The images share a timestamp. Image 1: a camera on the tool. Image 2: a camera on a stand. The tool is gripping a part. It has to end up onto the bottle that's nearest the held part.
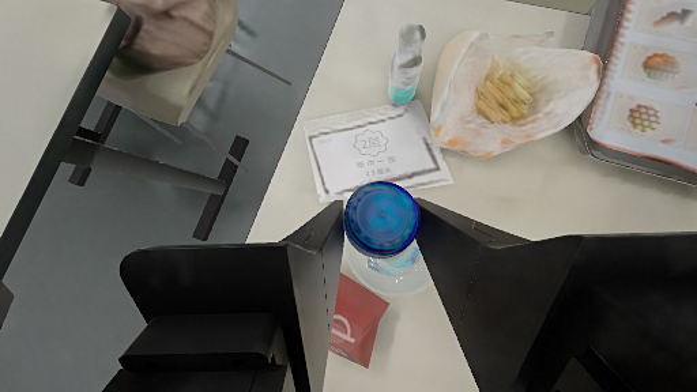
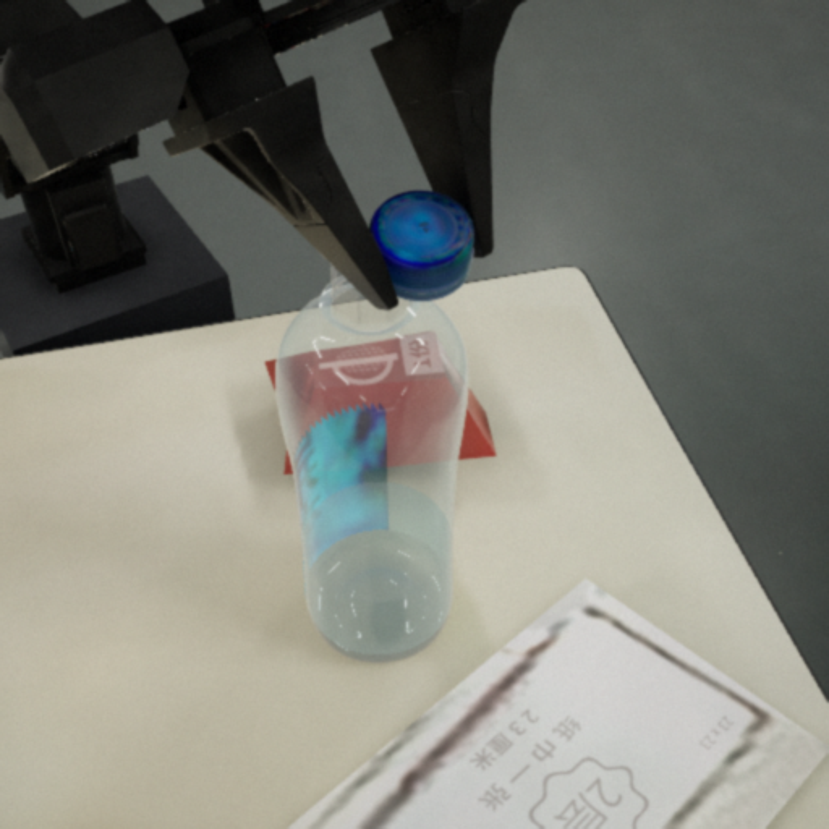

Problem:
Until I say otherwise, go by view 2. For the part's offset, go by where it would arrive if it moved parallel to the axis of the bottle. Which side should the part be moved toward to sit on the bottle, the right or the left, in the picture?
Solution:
left
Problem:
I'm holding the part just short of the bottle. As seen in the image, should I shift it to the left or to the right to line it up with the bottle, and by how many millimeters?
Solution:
To the left, 15 mm
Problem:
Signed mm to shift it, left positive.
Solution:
15 mm
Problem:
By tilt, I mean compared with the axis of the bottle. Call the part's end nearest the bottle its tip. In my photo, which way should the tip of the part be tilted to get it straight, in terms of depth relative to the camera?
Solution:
Toward the camera
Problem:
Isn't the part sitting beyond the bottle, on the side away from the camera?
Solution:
No
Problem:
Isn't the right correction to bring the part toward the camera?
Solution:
No
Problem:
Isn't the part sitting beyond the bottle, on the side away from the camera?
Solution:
No
